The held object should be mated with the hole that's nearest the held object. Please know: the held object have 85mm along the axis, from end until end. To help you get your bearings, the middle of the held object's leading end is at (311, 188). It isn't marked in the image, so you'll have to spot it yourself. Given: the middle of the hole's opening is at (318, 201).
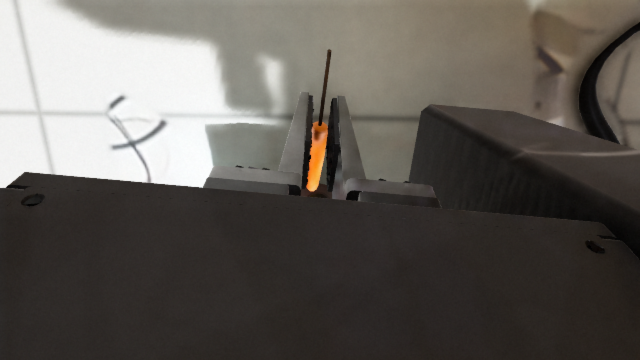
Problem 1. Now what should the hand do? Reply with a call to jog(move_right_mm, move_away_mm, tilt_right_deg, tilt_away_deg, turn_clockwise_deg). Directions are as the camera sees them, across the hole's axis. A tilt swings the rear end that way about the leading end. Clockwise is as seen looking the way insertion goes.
jog(3.9, -8.6, -4, -1, 0)
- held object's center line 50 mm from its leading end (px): (320, 118)
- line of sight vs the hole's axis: 39 degrees
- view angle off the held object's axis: 42 degrees
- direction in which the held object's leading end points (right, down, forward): [-0.10, 0.68, 0.72]
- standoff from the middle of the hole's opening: 0.1 cm
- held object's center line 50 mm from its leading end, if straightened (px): (313, 119)
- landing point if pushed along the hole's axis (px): (311, 189)
